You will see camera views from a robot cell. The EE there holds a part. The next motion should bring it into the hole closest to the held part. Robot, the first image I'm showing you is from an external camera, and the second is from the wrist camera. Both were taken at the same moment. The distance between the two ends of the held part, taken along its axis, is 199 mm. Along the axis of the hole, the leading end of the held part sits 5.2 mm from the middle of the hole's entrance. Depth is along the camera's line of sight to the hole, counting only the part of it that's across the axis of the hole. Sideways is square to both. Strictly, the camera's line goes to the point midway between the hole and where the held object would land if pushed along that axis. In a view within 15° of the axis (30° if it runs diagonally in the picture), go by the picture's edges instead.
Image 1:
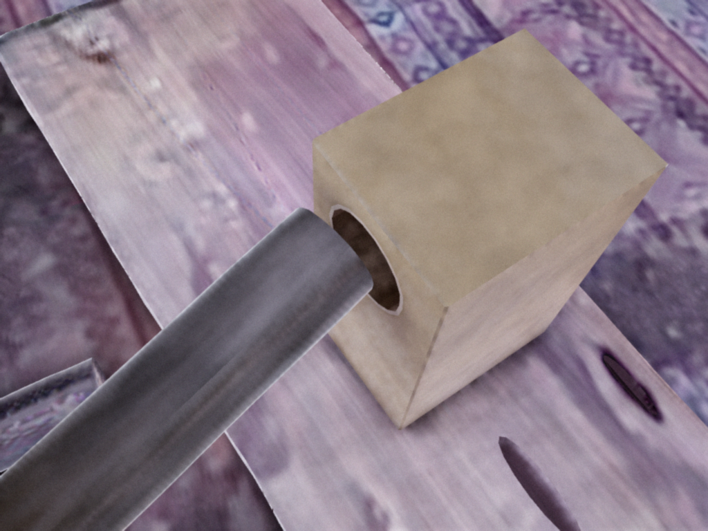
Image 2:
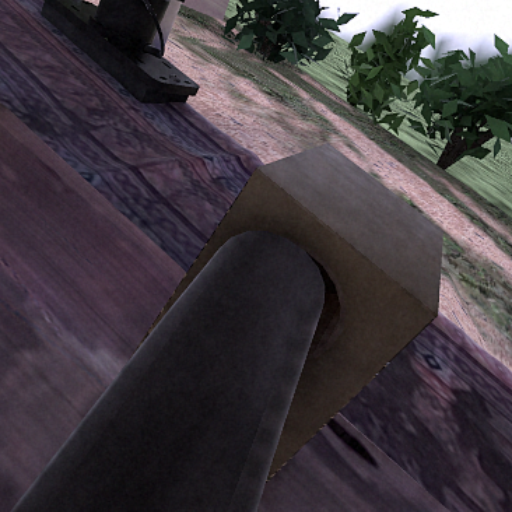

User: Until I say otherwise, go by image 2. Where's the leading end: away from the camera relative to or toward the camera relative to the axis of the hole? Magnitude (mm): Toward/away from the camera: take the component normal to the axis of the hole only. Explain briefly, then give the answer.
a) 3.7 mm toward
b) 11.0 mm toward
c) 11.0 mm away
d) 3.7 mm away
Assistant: Image 2: leading end at (267, 282), hole at (281, 299)
Image 1: leading end at (334, 248), hole at (364, 260)
Let g be the gap along the axis, d the offset away from image 2's camera, and s the offset to the right in image 2
s ≈ -4.4 mm
In image 2 it looks -0.5 mm out along the axis: 0.54 g + 0.84 d + 0.04 s = -0.5
In image 1 it looks 4.2 mm out along the axis: 0.95 g + 0.29 d - 0.09 s = 4.2
Solving: g = 5.1 mm, d = -3.7 mm
Final answer: a

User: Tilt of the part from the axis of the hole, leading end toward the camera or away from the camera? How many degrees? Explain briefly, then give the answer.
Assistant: If it were straight, the part would be seen about 33° from end-on
It's seen about 40° from end-on
Its tail end leans 40 - 33 = 7° away from the camera, so its leading end points toward the camera
Final answer: toward, 7°

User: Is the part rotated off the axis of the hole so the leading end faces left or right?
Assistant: left

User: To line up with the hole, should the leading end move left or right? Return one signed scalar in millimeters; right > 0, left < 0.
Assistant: 4.4

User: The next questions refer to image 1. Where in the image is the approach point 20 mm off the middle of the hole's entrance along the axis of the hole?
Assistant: (285, 308)

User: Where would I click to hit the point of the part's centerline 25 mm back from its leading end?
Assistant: (245, 332)

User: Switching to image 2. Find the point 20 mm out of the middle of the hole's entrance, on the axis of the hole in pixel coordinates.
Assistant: (238, 349)

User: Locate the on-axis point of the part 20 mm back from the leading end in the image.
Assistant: (227, 356)

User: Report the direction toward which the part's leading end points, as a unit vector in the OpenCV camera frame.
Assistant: [0.31, -0.37, 0.88]

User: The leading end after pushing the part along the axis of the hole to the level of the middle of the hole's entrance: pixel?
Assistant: (276, 272)

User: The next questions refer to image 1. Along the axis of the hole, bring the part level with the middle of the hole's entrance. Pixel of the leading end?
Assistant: (354, 237)

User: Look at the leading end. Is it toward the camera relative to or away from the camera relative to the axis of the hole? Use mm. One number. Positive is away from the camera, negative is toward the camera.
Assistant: -2.1

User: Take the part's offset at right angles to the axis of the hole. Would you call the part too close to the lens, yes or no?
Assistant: Yes
